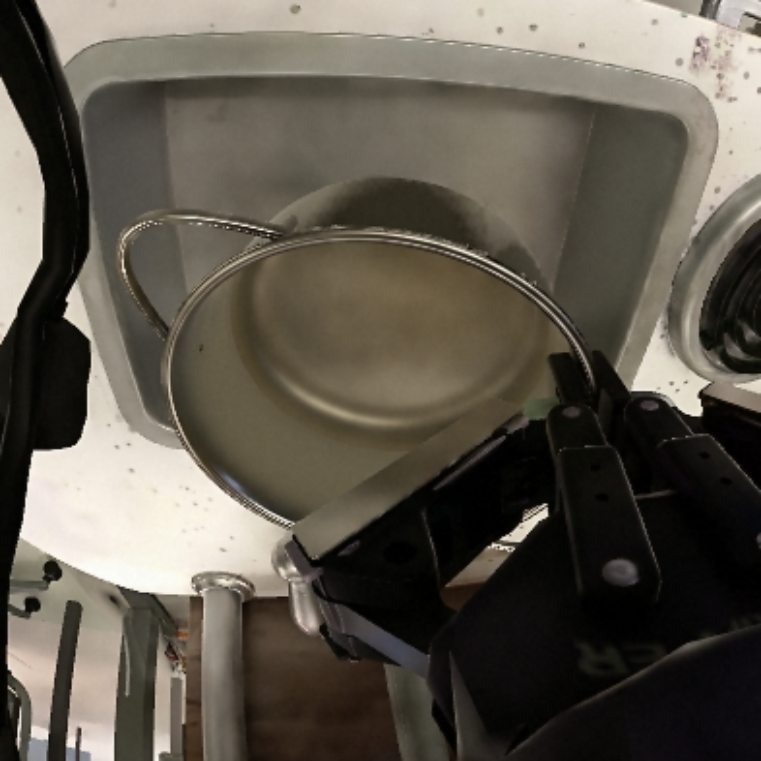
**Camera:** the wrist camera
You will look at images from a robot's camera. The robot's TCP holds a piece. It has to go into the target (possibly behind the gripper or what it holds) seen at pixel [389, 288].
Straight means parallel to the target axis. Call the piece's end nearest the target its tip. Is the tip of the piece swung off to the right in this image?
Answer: Yes.
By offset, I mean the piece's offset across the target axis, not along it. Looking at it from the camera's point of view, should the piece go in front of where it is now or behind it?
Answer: front
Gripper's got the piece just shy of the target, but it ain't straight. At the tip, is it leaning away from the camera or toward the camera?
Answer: Away
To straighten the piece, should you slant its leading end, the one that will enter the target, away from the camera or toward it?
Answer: toward
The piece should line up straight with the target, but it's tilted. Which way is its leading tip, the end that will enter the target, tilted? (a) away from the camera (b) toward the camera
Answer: a
